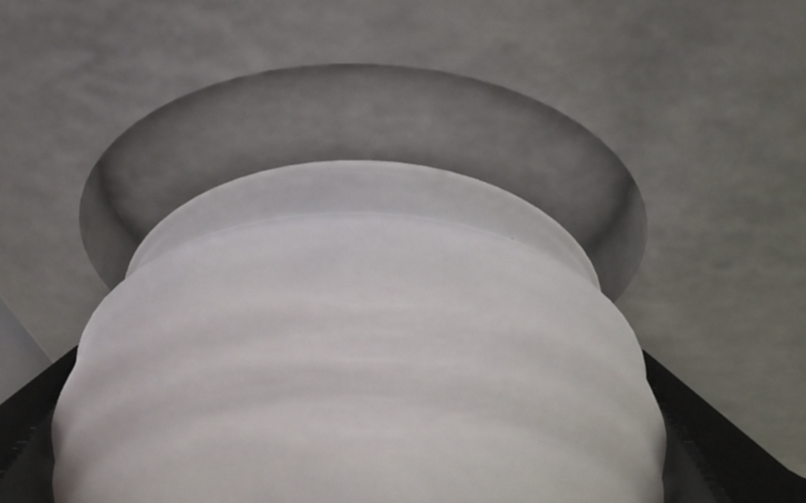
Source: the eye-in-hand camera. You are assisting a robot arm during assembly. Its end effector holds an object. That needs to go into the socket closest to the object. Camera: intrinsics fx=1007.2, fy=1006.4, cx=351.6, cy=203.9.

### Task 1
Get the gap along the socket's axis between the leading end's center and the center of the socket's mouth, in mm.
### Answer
5.1

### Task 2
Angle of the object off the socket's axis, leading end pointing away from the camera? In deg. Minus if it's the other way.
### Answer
5.3

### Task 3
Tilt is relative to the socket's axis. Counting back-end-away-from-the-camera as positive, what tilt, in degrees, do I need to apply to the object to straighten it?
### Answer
5.3 degrees

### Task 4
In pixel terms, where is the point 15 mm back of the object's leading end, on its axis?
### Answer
[358, 435]

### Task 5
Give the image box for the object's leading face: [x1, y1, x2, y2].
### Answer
[124, 154, 600, 432]

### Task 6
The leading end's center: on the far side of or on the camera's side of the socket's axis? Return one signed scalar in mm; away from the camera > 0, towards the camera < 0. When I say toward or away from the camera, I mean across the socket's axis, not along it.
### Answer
4.7

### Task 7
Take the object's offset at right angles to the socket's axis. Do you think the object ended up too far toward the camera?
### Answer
No

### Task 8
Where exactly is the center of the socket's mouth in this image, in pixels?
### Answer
[361, 258]

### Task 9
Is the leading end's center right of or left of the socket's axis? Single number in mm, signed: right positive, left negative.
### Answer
0.2

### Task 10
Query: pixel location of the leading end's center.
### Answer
[361, 317]

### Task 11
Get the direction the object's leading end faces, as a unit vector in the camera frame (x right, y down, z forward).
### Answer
[0.02, -0.75, 0.66]

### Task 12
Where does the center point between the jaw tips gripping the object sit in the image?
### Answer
[359, 358]

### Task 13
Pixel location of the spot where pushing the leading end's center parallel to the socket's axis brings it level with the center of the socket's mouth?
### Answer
[362, 279]

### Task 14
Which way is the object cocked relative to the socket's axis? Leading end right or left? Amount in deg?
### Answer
0.3° left

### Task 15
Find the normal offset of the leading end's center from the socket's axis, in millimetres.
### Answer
4.7
